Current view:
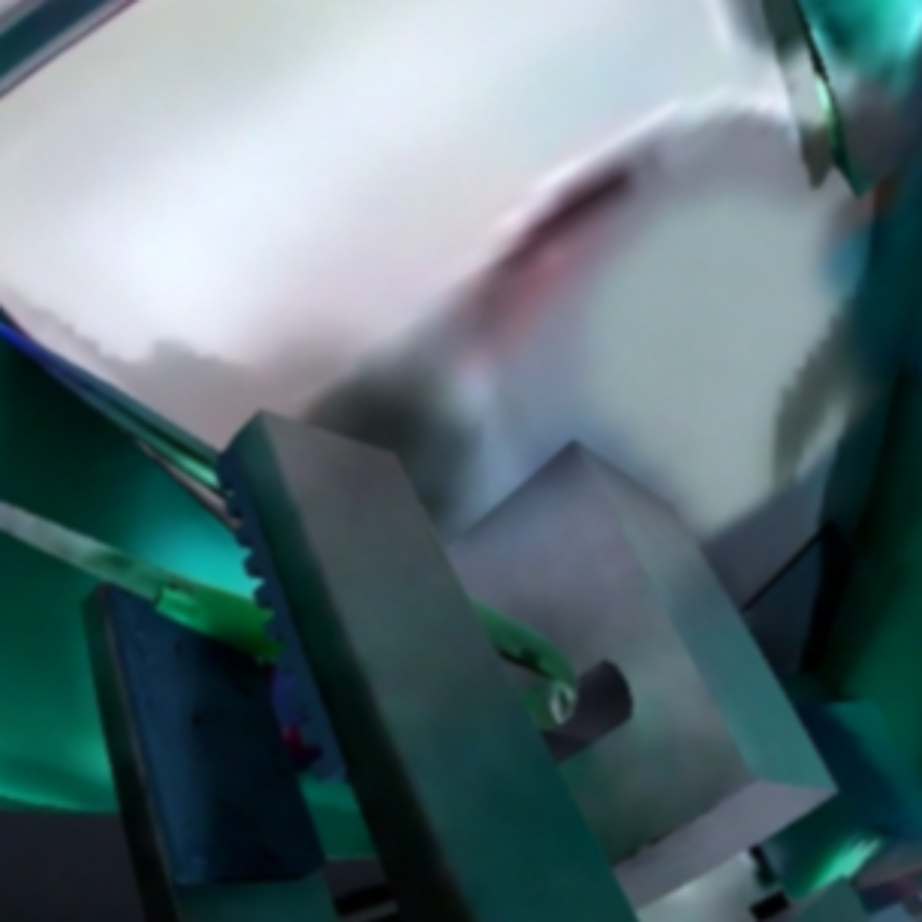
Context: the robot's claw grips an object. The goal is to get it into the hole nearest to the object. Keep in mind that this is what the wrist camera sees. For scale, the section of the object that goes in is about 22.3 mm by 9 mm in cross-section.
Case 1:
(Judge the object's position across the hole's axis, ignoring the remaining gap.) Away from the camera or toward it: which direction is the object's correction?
Toward the camera.
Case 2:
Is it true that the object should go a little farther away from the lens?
No
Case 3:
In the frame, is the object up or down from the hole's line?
It's up from the line in the frame.
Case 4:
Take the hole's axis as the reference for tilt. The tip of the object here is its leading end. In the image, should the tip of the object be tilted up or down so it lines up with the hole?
up
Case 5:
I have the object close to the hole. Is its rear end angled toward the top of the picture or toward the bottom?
Top
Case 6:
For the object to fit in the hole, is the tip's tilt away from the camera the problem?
No
